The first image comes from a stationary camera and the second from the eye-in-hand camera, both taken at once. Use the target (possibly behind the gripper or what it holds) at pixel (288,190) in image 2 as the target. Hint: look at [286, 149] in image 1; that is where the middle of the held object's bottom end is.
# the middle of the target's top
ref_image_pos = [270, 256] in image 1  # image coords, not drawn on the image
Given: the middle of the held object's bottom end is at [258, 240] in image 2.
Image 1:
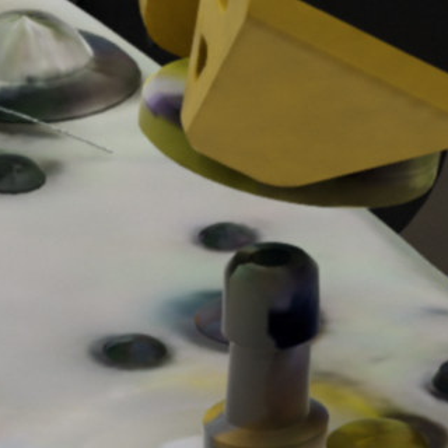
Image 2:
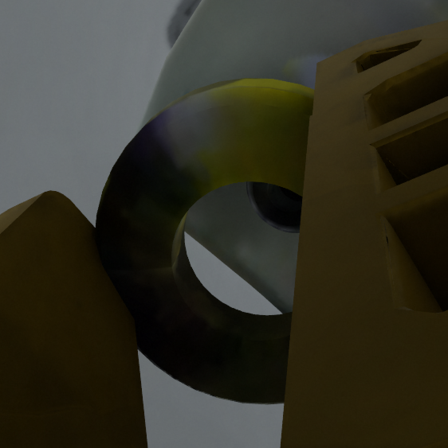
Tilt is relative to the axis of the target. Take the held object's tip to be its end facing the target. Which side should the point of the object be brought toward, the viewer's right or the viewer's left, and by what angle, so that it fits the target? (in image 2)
The viewer's right, 5°
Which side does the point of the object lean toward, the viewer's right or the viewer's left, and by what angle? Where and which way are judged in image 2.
The viewer's left, 5°
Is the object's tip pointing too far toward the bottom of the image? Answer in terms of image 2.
No
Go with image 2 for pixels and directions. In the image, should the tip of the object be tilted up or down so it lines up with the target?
down
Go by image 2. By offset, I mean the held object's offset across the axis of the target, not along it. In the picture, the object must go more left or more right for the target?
More right
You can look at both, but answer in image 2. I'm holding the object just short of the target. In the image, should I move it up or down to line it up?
up
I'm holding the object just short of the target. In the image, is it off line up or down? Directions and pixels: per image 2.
down
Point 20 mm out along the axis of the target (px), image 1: [270, 109]
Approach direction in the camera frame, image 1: [-0.02, 0.88, 0.47]
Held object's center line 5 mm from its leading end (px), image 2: [253, 261]
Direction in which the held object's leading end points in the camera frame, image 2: [0.14, -0.32, 0.94]
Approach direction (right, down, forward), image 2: [0.23, -0.17, 0.96]
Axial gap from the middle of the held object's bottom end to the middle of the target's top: 15.3 mm
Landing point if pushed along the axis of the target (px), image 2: [283, 207]
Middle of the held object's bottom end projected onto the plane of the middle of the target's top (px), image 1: [285, 261]
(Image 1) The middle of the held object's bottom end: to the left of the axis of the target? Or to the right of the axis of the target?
Right
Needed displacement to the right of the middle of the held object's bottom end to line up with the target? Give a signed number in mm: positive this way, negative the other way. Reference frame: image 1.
-1.9
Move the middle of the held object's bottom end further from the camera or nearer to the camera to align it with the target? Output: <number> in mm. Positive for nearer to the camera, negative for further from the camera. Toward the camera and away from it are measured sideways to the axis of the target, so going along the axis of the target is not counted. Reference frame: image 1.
-1.3
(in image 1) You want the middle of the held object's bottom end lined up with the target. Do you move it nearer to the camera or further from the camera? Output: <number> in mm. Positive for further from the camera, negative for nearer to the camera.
1.3
